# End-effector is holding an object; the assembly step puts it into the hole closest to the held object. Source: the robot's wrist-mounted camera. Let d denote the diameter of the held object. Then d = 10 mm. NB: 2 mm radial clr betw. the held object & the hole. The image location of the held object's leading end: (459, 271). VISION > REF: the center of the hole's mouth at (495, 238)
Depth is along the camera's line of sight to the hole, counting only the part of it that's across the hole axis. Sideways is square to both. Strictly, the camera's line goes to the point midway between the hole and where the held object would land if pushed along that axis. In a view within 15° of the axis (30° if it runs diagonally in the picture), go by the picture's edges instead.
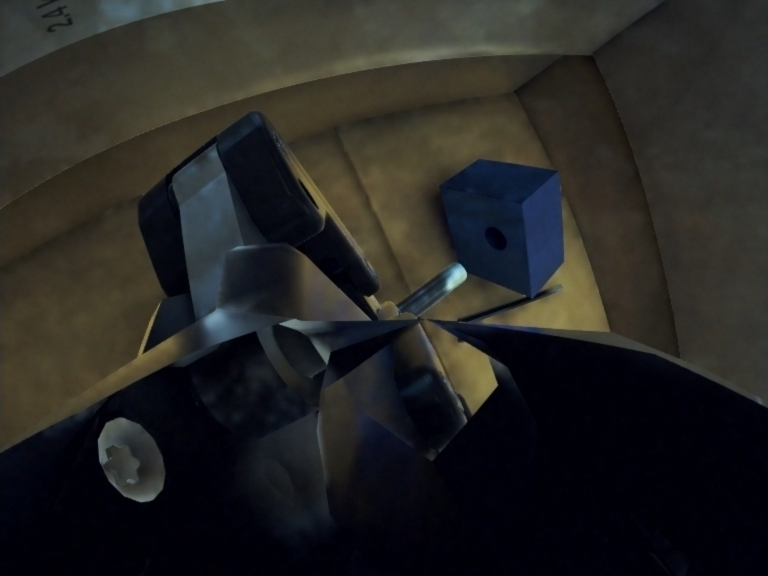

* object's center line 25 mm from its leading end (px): (421, 299)
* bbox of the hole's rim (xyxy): [484, 226, 506, 250]
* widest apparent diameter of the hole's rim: 27 px
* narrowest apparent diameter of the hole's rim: 17 px
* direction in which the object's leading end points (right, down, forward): [0.75, -0.52, 0.42]
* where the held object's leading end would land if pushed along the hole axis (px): (497, 237)

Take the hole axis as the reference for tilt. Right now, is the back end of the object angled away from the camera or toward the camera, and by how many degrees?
Toward the camera, 4 degrees

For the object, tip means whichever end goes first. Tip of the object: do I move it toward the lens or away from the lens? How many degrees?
Toward the lens, 4°

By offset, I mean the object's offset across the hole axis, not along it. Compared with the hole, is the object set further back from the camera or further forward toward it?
Further forward

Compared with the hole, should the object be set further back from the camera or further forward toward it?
Further back

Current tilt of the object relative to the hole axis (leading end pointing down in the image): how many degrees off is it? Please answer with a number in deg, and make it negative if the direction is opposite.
3
